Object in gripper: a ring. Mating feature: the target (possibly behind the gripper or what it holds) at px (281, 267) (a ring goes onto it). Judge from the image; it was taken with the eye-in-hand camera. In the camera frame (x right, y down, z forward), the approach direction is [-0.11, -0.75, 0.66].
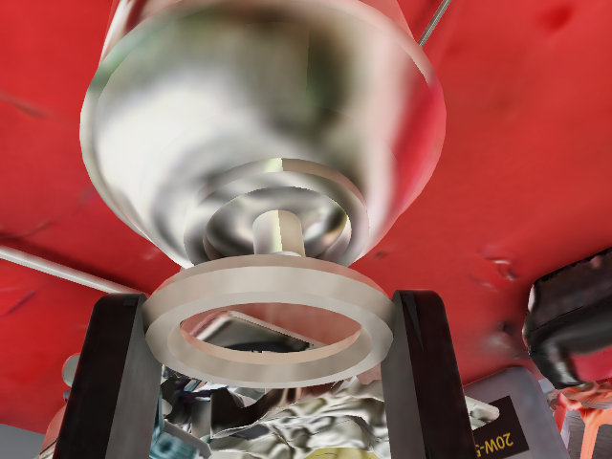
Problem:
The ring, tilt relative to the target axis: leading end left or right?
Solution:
Right
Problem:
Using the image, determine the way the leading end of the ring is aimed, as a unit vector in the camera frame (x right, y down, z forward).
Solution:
[-0.02, -0.83, 0.56]
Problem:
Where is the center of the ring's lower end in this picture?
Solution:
(271, 316)
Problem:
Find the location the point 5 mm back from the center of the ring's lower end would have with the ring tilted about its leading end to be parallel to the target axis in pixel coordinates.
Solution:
(273, 343)
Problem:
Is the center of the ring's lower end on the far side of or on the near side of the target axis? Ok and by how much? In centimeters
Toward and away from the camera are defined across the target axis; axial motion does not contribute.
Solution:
0.79 cm to the far side
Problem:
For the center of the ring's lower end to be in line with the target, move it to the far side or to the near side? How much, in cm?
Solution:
0.79 cm to the near side
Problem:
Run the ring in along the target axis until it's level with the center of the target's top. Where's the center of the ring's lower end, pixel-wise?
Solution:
(269, 298)
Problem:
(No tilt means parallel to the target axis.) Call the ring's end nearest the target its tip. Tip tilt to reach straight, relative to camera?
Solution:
7° away from the camera.
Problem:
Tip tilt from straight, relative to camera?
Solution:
7° toward the camera.
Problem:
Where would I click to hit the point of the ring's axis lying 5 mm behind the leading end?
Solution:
(270, 345)
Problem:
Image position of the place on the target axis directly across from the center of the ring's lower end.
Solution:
(283, 286)
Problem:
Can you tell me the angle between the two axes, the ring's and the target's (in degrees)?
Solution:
9
